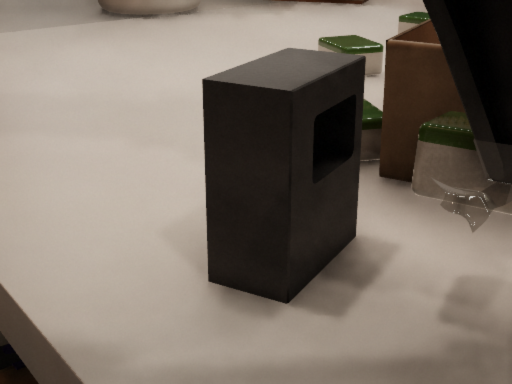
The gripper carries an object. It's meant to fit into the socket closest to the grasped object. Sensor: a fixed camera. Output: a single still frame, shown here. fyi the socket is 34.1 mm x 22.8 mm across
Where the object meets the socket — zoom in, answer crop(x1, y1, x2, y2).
crop(242, 30, 512, 300)
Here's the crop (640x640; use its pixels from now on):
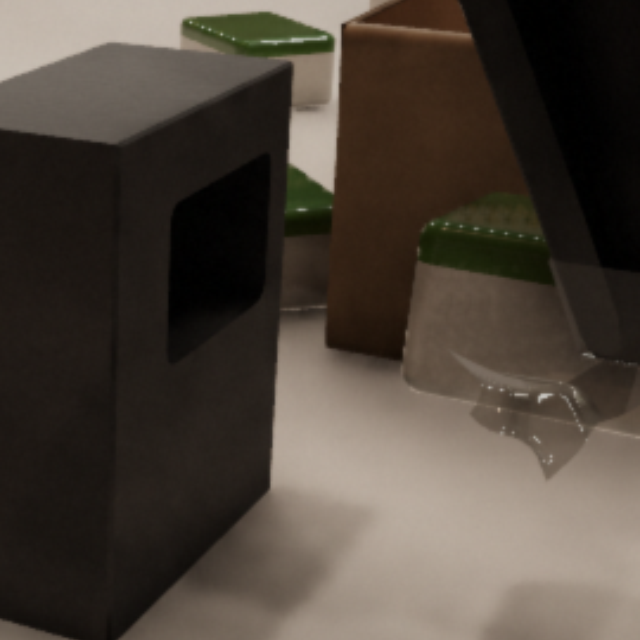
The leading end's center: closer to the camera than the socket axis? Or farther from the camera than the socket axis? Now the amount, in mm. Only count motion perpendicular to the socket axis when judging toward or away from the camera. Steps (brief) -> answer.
Leading end at (441, 284), socket at (221, 255)
Gap along the axis ≈ 31.6 mm
Pushed straight in, it lands at (217, 248)
Its miss has a component of 4.9 px closer to the camera
Scale that way ≈ 2.71 px/mm
Offset = 4.9 / 2.71 = 1.8 mm
Final answer: 1.8 mm closer
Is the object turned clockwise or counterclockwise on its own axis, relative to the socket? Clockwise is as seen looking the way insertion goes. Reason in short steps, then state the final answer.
Across its leading end, its midline runs from (429, 362) to (452, 203)
Matched to the socket, that would run from (432, 360) to (450, 205)
So it's rolled about 7° clockwise
Final answer: Clockwise
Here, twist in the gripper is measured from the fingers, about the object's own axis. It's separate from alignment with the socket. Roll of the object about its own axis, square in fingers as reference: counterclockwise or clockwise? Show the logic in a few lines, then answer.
Across its leading end, its midline runs from (429, 362) to (452, 203)
Square in the fingers, that would run from (432, 360) to (450, 205)
So it's rolled about 6° clockwise
Final answer: Clockwise
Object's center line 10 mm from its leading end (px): (518, 297)
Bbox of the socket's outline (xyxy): [166, 148, 271, 370]
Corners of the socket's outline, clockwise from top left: (171, 206), (271, 148), (264, 297), (166, 370)
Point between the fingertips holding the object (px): (629, 315)
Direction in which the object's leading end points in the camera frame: [-0.88, -0.20, 0.44]
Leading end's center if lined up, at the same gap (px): (443, 291)
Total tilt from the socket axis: 1°
